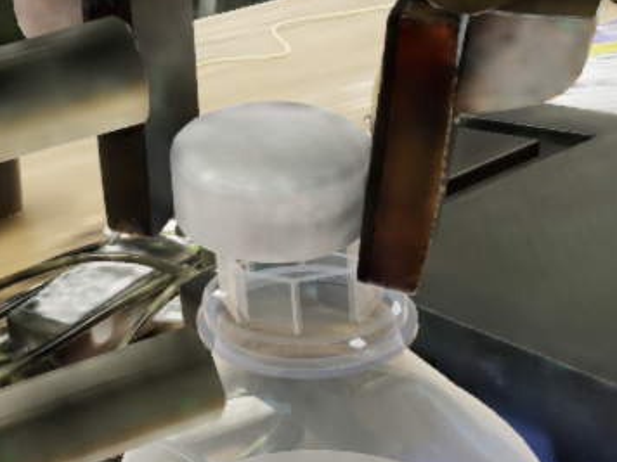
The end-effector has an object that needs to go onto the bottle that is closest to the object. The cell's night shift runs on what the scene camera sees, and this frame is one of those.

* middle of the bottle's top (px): [296, 246]

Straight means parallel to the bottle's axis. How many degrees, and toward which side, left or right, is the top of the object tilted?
5 degrees, right

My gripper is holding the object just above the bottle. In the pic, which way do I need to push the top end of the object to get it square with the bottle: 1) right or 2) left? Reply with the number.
2

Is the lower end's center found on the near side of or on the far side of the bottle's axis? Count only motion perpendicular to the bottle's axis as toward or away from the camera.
far side

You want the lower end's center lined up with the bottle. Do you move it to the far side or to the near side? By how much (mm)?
near side, 2.7 mm
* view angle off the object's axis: 58°
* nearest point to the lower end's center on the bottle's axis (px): [293, 215]
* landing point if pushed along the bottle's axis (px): [272, 239]

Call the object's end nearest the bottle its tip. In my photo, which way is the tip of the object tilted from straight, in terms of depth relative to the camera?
Away from the camera
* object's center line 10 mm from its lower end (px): [271, 146]
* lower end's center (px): [270, 208]
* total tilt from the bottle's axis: 9°
